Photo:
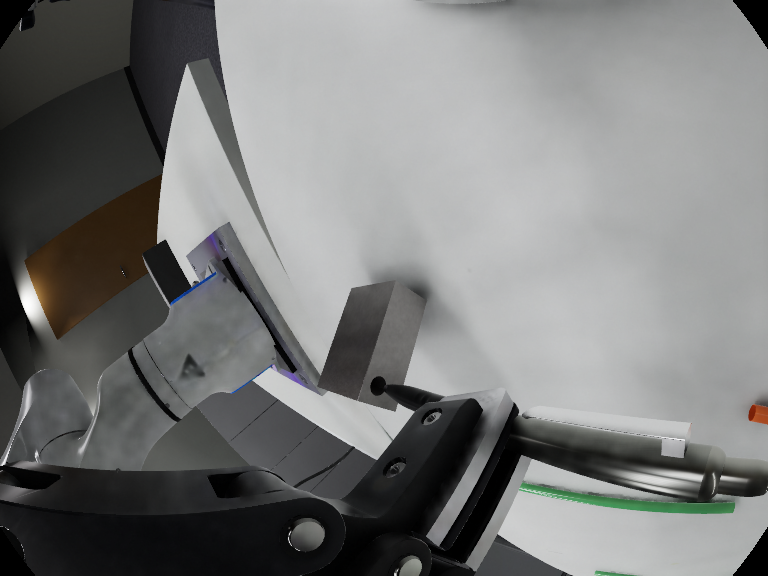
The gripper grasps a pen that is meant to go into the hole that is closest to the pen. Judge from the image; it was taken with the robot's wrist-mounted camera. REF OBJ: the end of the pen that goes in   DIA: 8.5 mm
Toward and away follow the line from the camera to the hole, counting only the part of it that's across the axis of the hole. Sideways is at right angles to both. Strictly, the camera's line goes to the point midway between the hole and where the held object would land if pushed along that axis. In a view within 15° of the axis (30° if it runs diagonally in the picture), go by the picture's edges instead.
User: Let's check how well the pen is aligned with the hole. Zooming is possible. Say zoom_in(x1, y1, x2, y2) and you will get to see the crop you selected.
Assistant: zoom_in(340, 340, 460, 460)
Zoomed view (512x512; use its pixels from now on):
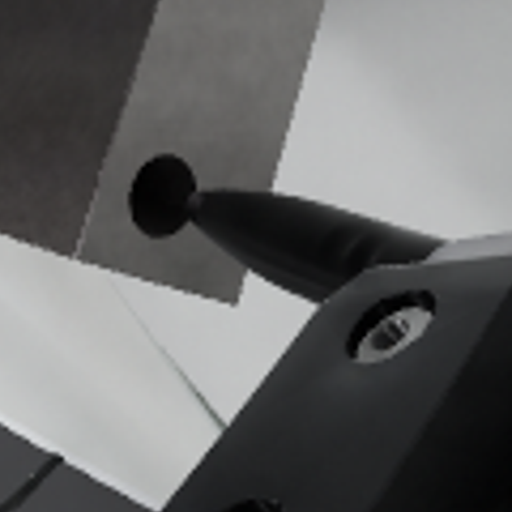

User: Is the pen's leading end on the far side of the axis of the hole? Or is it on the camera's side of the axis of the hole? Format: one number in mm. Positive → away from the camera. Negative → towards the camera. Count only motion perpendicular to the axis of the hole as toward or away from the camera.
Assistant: -1.9

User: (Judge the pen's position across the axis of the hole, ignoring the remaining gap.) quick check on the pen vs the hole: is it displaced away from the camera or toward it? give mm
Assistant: toward the camera, 1.9 mm

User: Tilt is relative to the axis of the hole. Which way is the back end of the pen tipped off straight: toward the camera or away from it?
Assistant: The back end is tipped toward the camera.

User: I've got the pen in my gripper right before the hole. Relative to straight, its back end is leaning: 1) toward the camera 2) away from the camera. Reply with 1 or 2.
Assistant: 1

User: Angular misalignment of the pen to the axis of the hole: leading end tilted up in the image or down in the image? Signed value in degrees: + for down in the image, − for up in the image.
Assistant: -4

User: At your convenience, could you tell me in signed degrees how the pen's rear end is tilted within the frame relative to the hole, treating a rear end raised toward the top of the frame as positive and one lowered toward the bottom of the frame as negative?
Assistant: -4°
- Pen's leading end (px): (199, 206)
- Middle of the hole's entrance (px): (163, 196)
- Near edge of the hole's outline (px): (130, 188)
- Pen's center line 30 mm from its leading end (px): (332, 257)
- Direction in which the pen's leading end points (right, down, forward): [-0.37, 0.15, 0.92]
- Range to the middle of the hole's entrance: 15.1 cm
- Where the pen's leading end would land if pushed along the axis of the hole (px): (150, 195)
